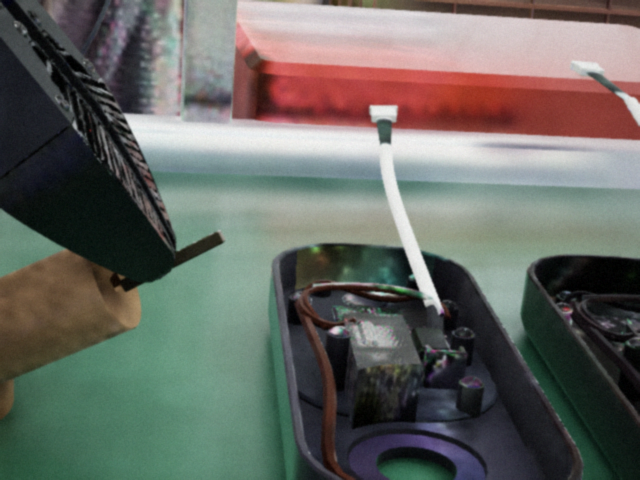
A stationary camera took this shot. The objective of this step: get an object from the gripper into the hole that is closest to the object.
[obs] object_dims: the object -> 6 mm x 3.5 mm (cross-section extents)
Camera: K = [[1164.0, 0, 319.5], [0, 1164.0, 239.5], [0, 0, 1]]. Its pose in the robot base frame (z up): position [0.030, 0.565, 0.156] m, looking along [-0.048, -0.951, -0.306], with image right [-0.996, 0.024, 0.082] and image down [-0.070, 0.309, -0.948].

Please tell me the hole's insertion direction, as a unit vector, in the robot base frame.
[0.87, -0.10, -0.49]
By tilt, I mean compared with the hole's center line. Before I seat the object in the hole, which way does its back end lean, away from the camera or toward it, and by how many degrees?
Away from the camera, by 8 degrees.
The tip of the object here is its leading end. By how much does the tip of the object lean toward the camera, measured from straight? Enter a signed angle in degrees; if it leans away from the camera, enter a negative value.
8°
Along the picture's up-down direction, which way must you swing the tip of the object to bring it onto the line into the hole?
Upward
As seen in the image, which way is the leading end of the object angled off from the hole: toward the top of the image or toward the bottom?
bottom
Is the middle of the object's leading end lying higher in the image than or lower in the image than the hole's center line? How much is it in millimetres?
Lower, 2 mm
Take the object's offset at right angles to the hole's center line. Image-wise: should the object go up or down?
Up
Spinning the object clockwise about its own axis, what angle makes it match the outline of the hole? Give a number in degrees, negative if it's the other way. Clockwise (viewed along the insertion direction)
-11
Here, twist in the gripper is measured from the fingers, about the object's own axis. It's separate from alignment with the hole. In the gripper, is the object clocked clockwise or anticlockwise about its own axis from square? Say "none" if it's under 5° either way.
Clockwise
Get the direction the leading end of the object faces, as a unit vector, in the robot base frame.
[0.85, 0.05, -0.52]
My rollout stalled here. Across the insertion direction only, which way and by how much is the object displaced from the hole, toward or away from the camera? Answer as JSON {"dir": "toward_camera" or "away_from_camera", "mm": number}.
{"dir": "toward_camera", "mm": 4}
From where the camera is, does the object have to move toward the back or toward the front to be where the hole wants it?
back
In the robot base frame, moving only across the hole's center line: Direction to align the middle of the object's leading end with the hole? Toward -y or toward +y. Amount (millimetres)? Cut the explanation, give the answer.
-y, 4 mm
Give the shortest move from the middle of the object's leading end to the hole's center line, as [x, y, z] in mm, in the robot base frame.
[0.0, -4.0, 0.8]
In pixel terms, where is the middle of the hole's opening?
[116, 281]
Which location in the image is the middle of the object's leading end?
[123, 285]
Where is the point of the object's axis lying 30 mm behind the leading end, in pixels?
[222, 235]
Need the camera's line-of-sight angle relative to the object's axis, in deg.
77°
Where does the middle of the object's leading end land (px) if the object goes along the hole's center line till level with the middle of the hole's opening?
[114, 289]
